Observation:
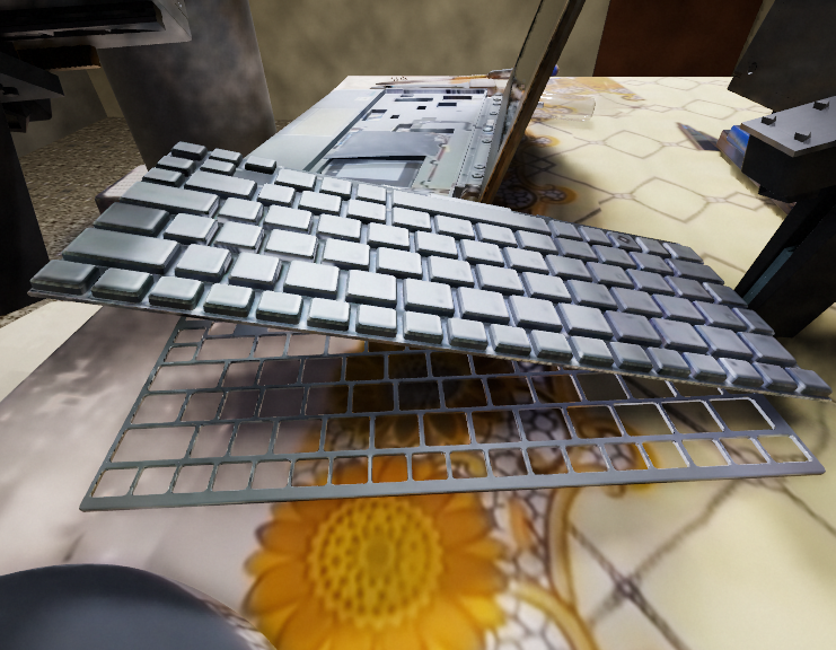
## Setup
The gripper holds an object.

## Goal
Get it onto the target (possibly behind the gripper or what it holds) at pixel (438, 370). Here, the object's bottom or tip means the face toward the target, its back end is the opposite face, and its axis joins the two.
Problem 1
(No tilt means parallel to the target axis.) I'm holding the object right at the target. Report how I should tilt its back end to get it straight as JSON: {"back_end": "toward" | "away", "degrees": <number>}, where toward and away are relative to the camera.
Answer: {"back_end": "toward", "degrees": 2}
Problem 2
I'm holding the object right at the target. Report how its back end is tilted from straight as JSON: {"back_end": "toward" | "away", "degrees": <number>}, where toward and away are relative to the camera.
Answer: {"back_end": "away", "degrees": 2}
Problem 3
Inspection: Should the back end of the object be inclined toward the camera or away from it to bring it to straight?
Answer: The back end should be inclined 2° toward the camera.
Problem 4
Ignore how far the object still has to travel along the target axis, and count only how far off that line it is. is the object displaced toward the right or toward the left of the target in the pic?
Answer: toward the right
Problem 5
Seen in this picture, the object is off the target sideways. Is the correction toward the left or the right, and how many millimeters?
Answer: Toward the left, 9.0 mm
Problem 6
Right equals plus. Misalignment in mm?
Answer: 9.0 mm
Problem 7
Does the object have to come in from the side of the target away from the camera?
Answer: Yes
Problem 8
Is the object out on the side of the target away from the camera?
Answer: Yes
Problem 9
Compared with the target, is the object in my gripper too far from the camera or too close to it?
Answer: It's too far from the camera.
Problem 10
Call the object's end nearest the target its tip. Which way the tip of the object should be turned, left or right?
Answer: It should be turned to the right.
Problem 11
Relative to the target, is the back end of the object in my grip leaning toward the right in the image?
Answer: Yes
